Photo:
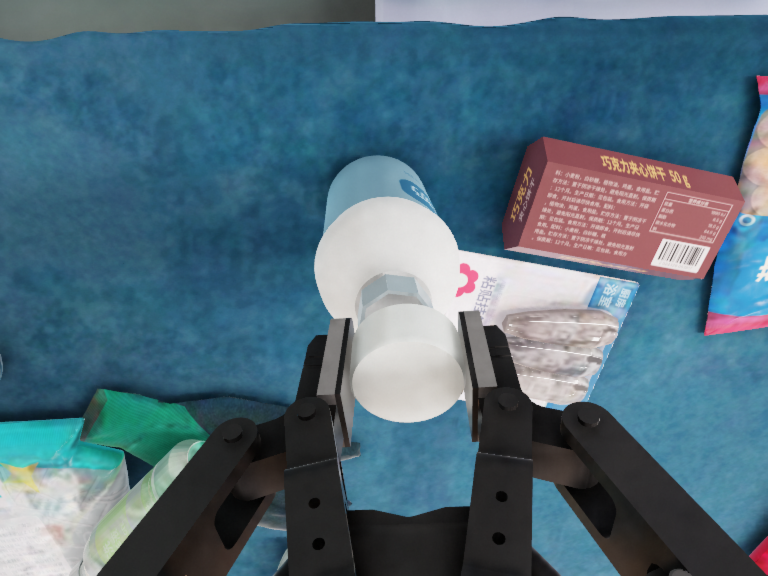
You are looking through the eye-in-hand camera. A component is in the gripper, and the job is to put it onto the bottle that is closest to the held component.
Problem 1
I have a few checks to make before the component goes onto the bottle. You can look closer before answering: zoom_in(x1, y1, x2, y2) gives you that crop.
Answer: zoom_in(260, 260, 480, 480)
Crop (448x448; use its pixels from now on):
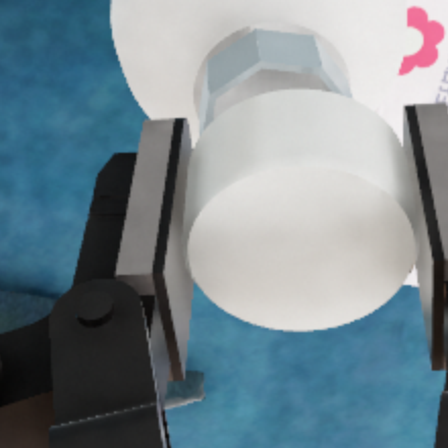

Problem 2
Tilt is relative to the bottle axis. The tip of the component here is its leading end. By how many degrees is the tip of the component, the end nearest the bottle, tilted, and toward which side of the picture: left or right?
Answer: 5° to the right

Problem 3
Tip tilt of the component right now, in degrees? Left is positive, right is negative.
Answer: -5°

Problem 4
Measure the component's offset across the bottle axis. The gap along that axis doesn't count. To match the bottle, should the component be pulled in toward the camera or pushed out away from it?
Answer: Pushed out

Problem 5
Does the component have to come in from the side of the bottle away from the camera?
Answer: No

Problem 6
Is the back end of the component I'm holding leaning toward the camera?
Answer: No.

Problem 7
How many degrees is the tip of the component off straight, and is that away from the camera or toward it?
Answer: 6°, toward the camera

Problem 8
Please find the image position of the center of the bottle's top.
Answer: (277, 130)

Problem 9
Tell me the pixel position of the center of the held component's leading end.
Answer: (297, 178)

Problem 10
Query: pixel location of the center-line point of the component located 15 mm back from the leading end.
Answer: (300, 242)

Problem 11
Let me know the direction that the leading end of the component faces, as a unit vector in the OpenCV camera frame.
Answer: [0.00, -0.56, 0.83]

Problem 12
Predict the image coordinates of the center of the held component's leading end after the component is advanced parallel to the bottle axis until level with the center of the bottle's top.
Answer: (282, 95)

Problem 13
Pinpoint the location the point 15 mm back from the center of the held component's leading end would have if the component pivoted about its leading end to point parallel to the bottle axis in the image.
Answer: (307, 233)

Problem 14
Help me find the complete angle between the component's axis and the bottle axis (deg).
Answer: 8°
